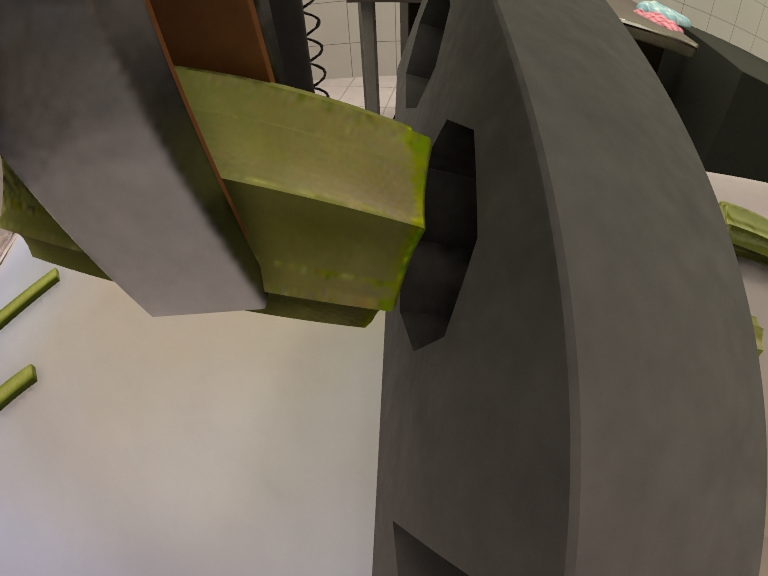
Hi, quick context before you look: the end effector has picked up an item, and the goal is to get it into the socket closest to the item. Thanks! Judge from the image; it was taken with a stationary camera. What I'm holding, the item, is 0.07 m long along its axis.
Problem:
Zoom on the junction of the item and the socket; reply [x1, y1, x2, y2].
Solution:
[170, 0, 610, 440]
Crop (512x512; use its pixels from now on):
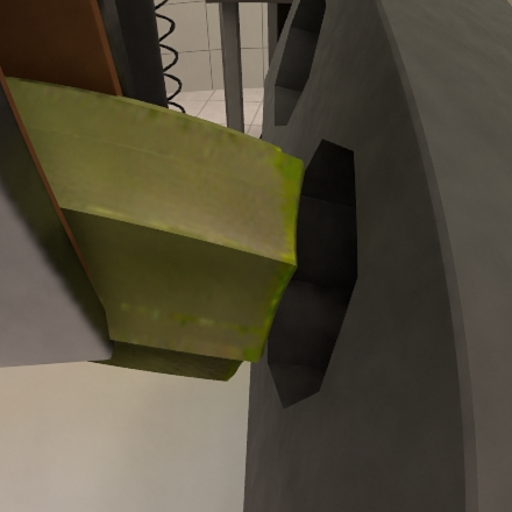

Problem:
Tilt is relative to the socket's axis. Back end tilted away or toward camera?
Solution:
toward

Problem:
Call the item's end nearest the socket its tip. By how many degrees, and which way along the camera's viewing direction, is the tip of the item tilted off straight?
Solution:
5° away from the camera

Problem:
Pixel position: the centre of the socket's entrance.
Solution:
(302, 270)

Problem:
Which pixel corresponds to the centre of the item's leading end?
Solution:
(258, 262)

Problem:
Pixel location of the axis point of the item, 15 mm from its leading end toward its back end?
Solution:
(168, 240)

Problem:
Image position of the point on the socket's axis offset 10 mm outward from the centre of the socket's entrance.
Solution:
(244, 260)

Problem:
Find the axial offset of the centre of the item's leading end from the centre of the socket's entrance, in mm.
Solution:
7.7

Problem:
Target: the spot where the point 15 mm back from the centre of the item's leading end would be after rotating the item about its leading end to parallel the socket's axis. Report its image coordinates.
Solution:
(166, 248)

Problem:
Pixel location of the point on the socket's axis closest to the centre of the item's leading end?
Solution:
(258, 262)

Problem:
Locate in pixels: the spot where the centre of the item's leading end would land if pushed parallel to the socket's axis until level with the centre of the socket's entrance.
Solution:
(302, 270)

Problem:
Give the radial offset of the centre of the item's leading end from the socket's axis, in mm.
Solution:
0.1
